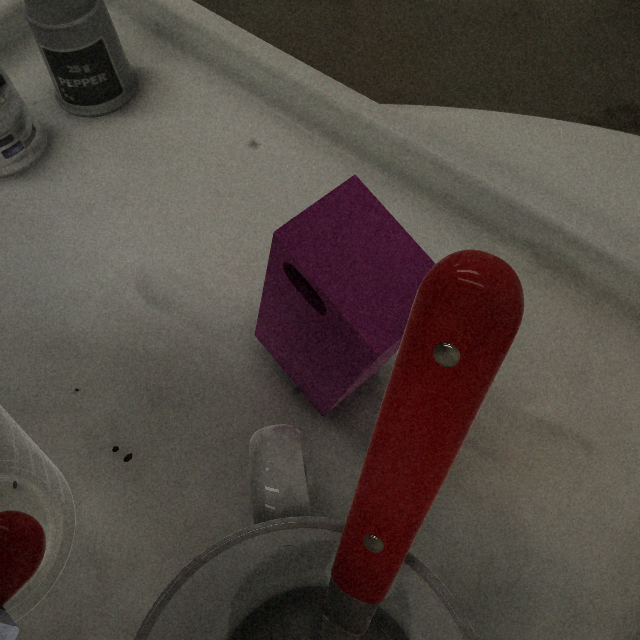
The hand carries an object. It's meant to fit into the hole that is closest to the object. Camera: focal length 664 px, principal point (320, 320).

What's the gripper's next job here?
Swing the object's back end 8° up in the image and 5° away from the camera, pivoting on its leading end. Move the object 5 mm up in the image and 1 mm away from the camera. Then slide it straight in.
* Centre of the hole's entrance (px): (304, 288)
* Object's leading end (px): (35, 519)
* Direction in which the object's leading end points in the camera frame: [0.64, -0.68, 0.37]
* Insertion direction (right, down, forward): [0.75, -0.59, 0.30]
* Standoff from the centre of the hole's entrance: 90 mm
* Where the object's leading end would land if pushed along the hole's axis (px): (317, 303)
